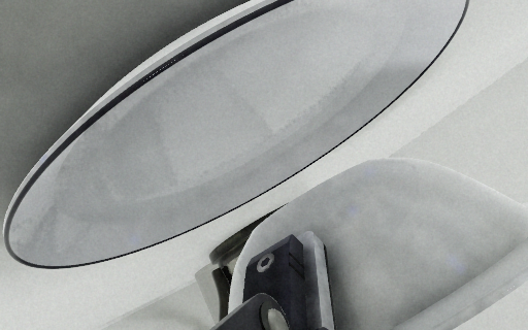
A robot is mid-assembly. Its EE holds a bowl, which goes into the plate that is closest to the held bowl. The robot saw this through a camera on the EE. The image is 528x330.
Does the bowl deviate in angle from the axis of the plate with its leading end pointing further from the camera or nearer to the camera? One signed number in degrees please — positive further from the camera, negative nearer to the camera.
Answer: 1
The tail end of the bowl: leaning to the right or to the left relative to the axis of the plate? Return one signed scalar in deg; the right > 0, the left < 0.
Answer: -1
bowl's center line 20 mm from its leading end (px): (342, 241)
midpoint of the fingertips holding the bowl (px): (310, 272)
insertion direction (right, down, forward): [-0.50, -0.84, 0.23]
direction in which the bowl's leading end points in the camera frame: [-0.49, -0.84, 0.24]
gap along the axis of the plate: 29.9 mm
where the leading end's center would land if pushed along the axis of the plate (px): (279, 137)
